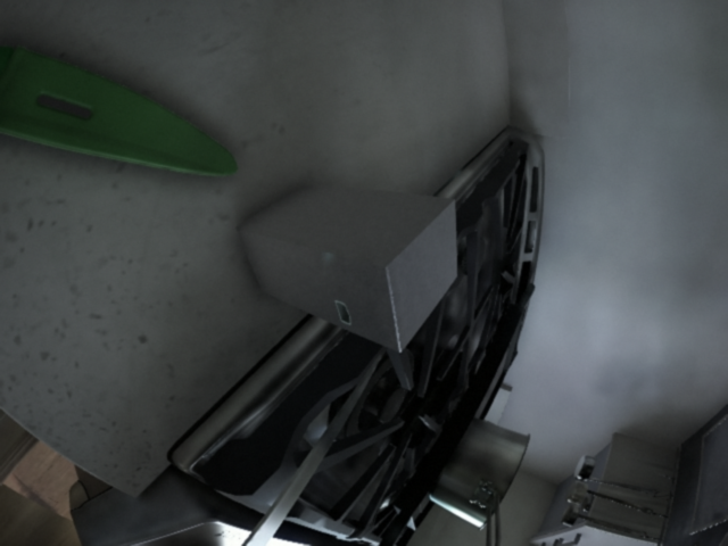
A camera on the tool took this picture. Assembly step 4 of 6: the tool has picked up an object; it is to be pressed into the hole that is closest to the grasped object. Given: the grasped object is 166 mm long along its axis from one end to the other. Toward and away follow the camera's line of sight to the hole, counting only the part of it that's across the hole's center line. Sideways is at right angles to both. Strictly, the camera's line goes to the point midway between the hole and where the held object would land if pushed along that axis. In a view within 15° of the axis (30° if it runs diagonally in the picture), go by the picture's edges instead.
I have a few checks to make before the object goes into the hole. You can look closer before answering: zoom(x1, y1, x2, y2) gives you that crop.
zoom(250, 230, 520, 500)
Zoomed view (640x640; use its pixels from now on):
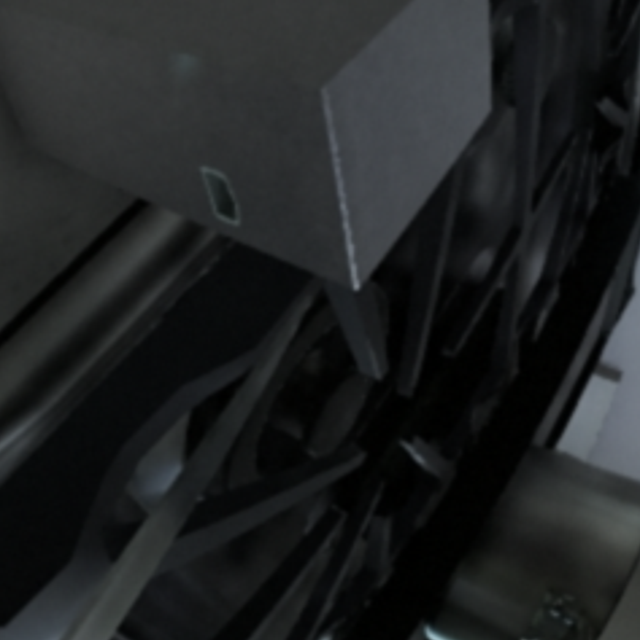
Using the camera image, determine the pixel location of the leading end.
(310, 295)
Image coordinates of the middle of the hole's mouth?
(222, 197)
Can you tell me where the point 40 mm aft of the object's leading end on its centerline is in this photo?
(121, 593)
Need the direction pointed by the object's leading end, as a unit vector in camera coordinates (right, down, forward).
[0.47, -0.62, 0.63]
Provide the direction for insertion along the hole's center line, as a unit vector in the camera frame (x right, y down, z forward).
[0.59, -0.55, 0.59]
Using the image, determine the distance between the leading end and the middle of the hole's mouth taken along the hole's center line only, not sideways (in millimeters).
12.4 mm
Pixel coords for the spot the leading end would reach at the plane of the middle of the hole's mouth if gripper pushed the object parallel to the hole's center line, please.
(365, 227)
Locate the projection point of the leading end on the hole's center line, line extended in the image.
(167, 251)
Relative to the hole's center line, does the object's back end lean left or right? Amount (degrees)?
right, 8°
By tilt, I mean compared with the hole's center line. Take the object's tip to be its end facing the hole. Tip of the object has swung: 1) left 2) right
1
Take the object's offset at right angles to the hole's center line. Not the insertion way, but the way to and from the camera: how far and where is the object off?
19.4 mm too close to the camera
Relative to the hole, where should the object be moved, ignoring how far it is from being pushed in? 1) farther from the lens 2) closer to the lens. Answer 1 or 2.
1
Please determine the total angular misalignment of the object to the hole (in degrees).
8°
